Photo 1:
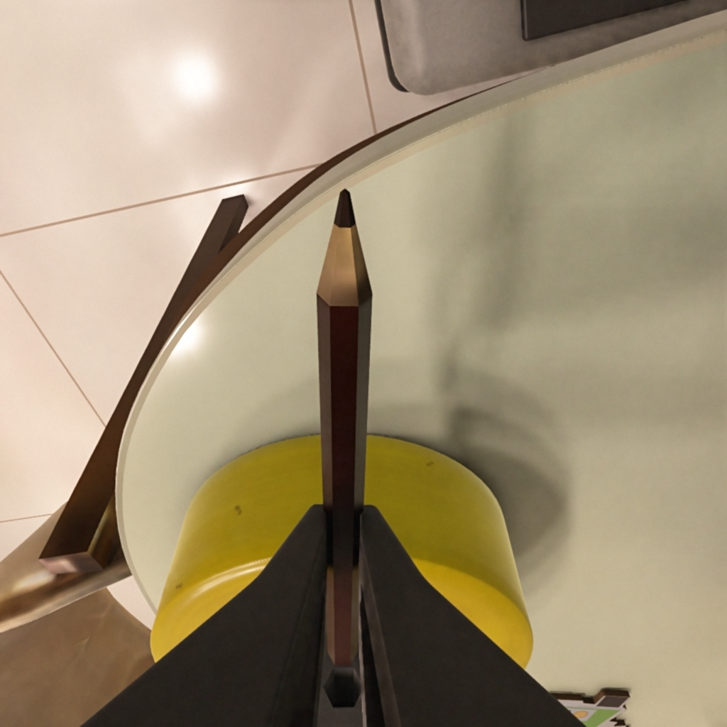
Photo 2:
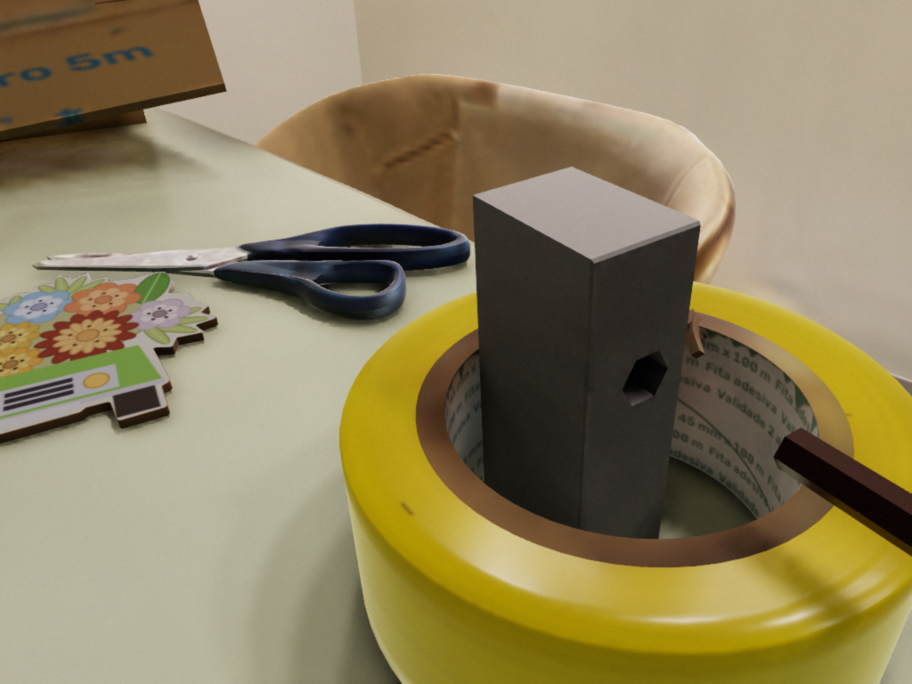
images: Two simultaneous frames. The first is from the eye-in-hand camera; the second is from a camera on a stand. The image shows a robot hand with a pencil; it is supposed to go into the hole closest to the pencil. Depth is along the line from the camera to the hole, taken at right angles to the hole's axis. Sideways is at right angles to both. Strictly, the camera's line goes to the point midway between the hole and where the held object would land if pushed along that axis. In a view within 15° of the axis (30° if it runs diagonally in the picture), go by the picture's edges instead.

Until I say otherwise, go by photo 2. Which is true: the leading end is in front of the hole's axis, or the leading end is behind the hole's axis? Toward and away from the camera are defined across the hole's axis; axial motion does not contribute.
in front

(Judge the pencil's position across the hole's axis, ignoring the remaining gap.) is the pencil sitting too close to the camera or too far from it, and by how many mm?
too close to the camera, 3.5 mm

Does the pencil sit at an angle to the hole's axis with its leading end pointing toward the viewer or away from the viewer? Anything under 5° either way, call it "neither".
neither
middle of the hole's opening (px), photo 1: (343,686)
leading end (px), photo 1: (342,652)
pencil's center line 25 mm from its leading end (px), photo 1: (342,600)
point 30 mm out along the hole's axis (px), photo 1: (342,636)
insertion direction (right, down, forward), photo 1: [-0.01, 0.79, 0.61]
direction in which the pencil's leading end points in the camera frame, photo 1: [-0.03, 0.78, 0.62]
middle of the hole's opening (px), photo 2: (645,378)
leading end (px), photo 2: (788,447)
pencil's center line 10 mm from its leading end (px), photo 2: (844,482)
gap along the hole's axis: 31.9 mm
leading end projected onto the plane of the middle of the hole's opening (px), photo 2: (647,357)
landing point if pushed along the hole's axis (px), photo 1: (343,705)
